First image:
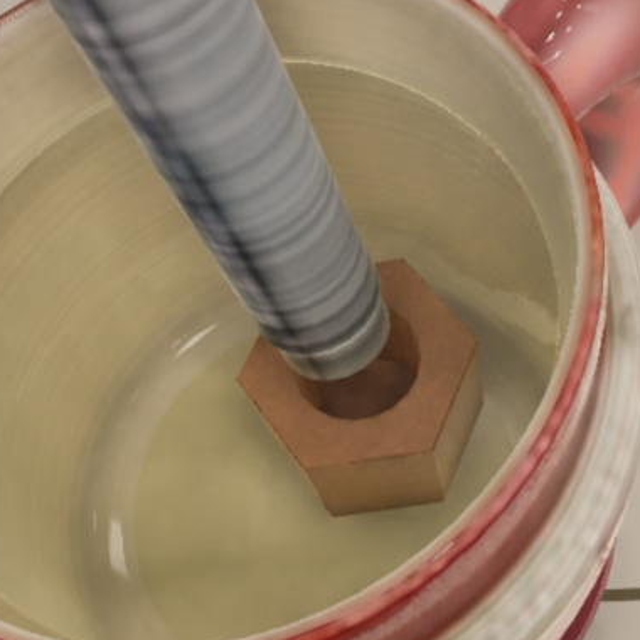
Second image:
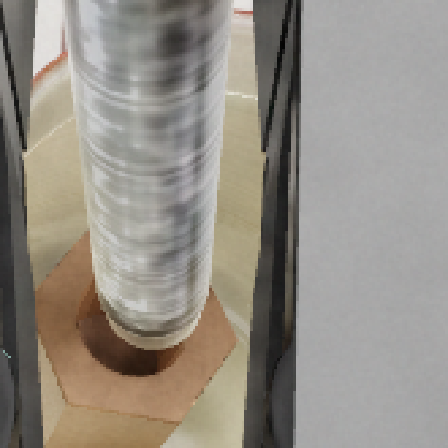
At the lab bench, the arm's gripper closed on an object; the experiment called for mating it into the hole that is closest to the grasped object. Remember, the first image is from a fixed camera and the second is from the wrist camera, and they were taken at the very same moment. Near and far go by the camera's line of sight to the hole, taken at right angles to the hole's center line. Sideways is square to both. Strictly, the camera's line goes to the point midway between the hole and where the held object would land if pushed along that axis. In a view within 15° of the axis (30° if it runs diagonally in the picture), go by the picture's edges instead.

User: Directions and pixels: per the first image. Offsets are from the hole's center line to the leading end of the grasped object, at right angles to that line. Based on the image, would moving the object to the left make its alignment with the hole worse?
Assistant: Yes

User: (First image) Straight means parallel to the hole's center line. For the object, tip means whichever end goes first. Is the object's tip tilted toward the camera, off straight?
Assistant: Yes.

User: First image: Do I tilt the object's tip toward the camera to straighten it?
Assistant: No.

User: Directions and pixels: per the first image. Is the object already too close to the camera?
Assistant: Yes

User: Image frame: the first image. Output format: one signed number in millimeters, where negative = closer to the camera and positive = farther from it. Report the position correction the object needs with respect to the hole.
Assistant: 2

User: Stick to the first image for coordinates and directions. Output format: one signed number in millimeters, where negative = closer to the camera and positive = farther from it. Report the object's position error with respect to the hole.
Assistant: -2

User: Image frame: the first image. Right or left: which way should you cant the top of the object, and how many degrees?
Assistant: Right, 5 degrees

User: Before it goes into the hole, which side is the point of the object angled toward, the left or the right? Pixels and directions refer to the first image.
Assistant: It's angled toward the right.

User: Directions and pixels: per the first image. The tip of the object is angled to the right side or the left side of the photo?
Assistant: It is angled to the right side.
